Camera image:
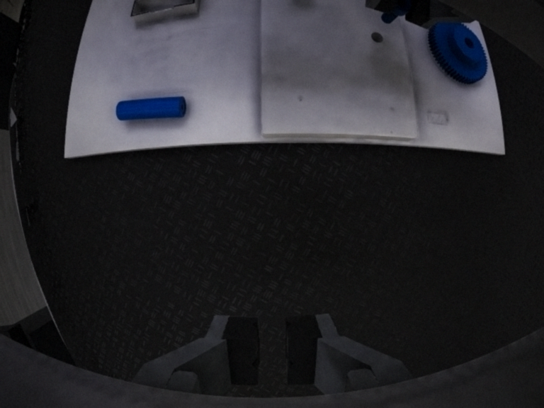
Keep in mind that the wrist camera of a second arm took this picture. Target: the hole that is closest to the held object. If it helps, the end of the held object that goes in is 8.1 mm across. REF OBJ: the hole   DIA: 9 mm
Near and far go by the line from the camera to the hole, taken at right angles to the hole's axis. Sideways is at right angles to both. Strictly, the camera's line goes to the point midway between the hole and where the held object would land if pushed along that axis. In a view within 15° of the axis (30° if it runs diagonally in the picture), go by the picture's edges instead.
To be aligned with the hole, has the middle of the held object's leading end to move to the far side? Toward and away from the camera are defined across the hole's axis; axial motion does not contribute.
No
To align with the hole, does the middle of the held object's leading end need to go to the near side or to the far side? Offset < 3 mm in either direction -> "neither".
Near side
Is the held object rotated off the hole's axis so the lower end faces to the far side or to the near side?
Far side
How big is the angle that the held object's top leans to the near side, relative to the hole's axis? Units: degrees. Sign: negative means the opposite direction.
13
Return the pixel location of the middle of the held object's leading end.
[386, 18]
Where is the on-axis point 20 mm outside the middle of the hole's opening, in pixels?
[387, 22]
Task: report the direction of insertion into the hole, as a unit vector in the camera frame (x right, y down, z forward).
[0.00, -0.06, 1.00]
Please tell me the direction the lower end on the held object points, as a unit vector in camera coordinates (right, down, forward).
[0.06, -0.29, 0.96]
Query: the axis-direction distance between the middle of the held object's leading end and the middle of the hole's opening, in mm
17
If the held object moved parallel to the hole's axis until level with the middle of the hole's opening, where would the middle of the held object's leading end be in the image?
[378, 30]
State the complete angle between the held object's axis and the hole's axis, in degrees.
14
